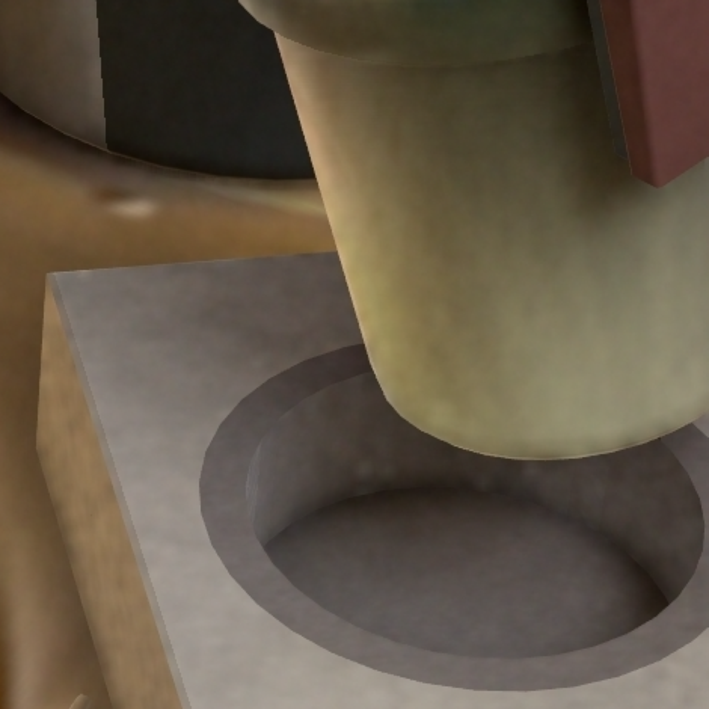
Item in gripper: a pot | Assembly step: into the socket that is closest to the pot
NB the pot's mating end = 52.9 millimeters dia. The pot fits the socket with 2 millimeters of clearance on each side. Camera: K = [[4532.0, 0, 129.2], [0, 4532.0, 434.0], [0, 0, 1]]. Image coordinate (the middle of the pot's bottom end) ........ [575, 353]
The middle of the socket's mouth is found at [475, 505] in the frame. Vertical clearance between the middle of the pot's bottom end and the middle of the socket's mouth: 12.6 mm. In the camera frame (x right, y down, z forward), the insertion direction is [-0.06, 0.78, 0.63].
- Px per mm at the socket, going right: 8.1
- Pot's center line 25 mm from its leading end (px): [547, 184]
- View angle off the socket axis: 50.7°
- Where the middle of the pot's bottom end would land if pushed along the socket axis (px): [563, 431]
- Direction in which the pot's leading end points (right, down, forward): [0.19, 0.81, 0.55]
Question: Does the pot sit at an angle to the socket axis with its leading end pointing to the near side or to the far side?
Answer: Near side
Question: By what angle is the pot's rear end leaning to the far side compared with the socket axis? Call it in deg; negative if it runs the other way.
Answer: 2.6
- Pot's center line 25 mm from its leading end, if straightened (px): [599, 191]
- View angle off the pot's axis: 56.6°
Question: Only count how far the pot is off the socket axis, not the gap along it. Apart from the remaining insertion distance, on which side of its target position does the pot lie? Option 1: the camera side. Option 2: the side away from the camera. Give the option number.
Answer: 2
